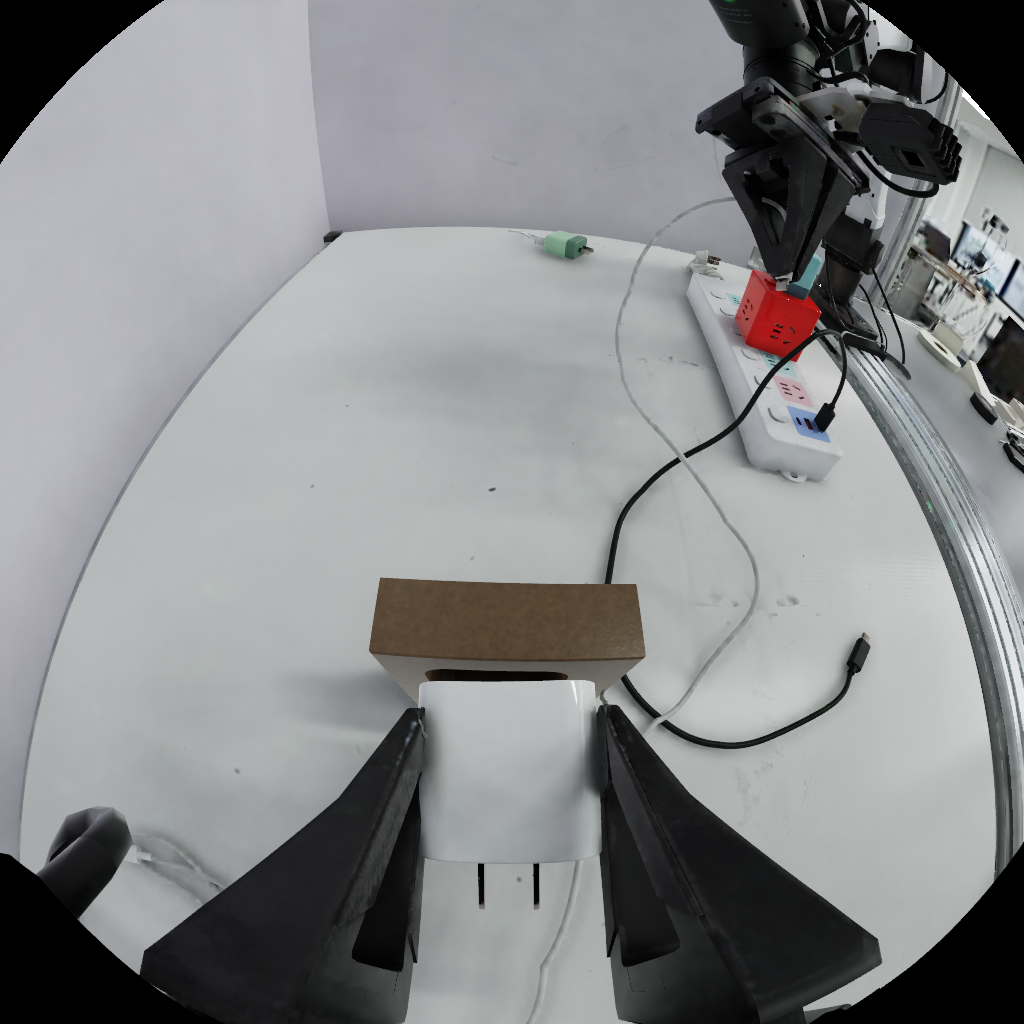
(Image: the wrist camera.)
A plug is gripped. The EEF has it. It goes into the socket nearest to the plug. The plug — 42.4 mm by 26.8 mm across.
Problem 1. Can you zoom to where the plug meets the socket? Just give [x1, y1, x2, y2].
[370, 530, 800, 960]
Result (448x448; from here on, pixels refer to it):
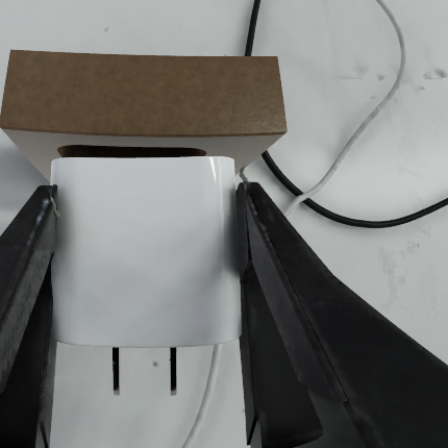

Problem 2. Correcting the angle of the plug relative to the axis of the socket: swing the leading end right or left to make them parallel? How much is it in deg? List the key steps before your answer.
Leading end at (143, 166)
50 mm back along its center line: (144, 364)
If it were straight, that would be at (141, 367)
The difference has a component of 3.7 px right
At about 4.46 px/mm, that's 3.7 / 4.46 = 0.8 mm
Its rear end leans asin(0.8 / 50) = 1° that way, so its leading end points left
So: right, 1°

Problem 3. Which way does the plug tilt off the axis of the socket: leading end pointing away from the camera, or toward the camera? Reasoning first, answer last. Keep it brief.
Leading end at (143, 166)
50 mm back along its center line: (144, 364)
If it were straight, that would be at (141, 367)
The difference has a component of 2.7 px away from the camera
At about 0.97 px/mm, that's 2.7 / 0.97 = 2.8 mm
Its rear end leans asin(2.8 / 50) = 3° that way, so its leading end points toward the camera
So: toward

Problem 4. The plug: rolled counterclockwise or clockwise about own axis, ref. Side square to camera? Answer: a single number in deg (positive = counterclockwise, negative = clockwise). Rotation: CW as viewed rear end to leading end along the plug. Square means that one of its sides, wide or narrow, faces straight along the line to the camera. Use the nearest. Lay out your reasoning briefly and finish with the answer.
Across its leading end, its midline runs from (56, 165) to (230, 163)
Square to the camera, that would run from (56, 164) to (229, 163)
So it's rolled about 2° counterclockwise
So: 2

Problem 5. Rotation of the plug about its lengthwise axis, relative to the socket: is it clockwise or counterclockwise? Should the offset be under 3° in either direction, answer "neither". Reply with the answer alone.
counterclockwise

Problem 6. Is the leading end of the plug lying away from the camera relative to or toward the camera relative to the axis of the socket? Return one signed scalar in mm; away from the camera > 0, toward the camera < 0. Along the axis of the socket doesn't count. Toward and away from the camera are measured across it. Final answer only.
-24.0

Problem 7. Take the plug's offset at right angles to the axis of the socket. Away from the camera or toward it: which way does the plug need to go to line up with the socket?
away

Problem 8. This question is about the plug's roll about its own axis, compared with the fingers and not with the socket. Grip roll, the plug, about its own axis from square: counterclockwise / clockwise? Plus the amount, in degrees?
counterclockwise, 2°

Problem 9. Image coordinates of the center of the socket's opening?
(131, 157)

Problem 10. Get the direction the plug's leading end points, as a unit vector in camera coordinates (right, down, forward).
[-0.01, -0.85, 0.53]

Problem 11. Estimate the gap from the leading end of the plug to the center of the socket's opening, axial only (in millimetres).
7.6 mm

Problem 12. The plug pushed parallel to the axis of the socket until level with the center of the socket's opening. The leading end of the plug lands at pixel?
(143, 137)

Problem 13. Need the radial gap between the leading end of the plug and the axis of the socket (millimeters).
24.2 mm

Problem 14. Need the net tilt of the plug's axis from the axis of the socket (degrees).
3°
